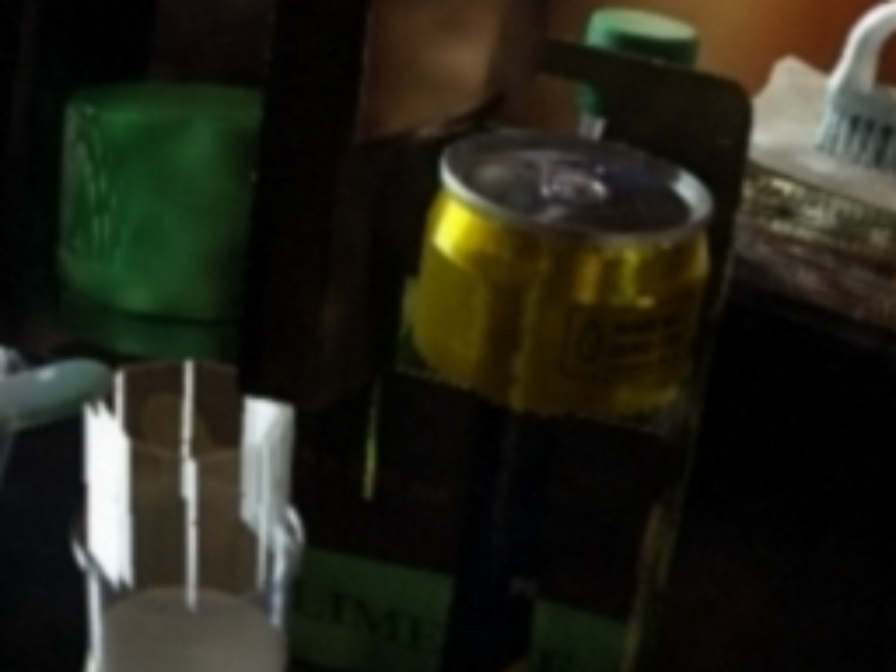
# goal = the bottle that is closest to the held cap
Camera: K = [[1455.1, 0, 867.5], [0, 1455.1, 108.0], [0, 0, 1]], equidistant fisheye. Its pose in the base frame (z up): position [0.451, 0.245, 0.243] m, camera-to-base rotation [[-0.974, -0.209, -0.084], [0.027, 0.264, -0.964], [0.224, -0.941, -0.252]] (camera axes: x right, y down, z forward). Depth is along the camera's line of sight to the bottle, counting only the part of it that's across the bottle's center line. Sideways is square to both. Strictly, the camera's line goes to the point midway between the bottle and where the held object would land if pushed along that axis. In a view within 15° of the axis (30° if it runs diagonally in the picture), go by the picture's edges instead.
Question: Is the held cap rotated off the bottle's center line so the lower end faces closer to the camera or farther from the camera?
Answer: closer

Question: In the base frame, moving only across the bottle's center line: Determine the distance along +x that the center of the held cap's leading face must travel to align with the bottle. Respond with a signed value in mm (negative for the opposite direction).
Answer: -0.6

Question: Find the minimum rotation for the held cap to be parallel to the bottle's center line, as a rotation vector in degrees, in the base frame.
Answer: [-9, -6, 0]

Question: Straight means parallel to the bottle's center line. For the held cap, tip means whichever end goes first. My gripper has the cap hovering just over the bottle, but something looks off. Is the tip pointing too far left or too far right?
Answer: Too far right.

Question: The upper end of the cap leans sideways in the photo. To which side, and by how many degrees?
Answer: Left, 2°

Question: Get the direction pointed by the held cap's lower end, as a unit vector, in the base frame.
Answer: [-0.10, 0.16, -0.98]

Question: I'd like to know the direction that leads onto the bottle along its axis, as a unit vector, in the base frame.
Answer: [0.00, 0.00, -1.00]
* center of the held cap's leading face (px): (189, 320)
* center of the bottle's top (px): (190, 406)
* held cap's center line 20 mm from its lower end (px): (197, 110)
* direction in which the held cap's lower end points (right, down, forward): [-0.12, 0.99, 0.11]
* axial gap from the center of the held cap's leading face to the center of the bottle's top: 9.1 mm
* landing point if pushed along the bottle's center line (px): (186, 404)
